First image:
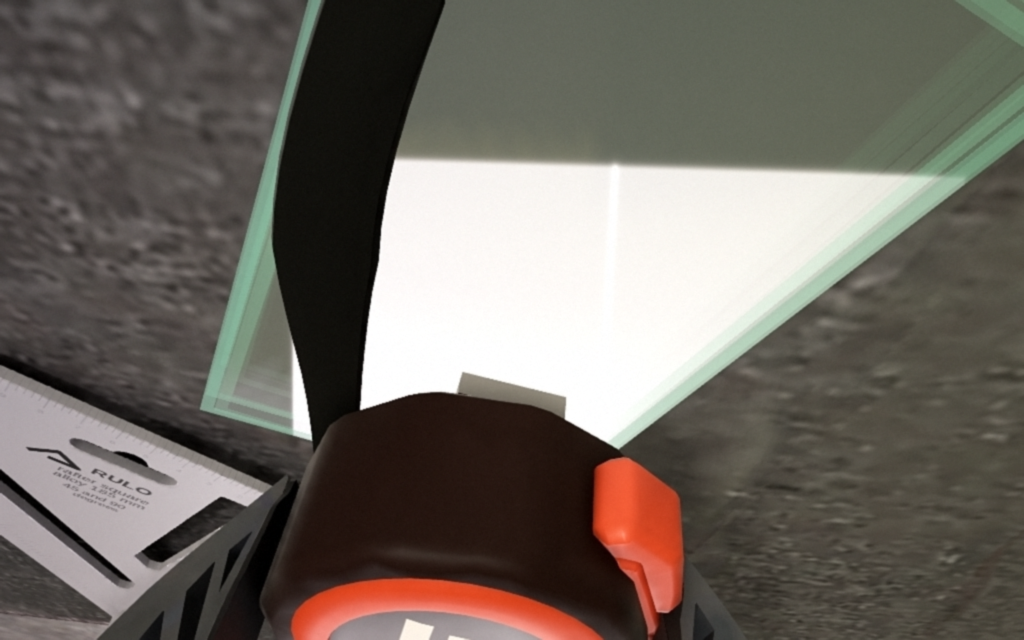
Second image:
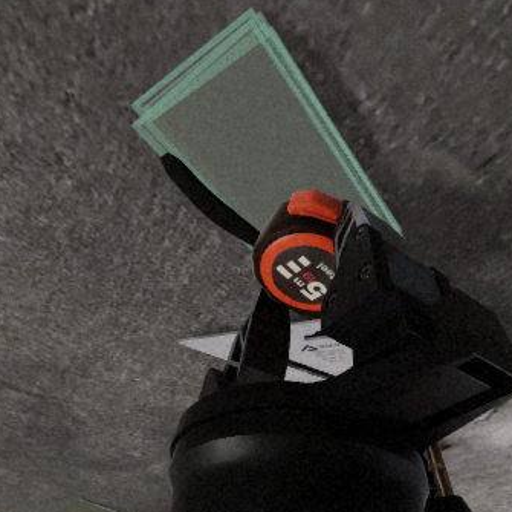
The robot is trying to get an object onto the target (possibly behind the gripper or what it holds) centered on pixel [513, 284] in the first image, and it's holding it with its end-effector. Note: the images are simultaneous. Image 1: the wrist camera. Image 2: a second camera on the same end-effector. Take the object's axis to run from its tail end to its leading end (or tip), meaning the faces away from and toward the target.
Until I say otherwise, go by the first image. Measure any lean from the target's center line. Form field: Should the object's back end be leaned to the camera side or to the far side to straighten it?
The back end should be leaned 7° to the far side.
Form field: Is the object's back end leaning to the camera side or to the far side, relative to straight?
The back end leans 7° to the camera side.
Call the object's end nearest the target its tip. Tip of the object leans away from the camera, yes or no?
Yes
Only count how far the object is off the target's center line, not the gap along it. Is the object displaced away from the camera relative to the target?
Yes
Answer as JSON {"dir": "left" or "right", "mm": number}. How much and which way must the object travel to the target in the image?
{"dir": "right", "mm": 13.0}
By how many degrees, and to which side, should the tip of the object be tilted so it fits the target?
2° to the left
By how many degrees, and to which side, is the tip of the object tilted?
2° to the right
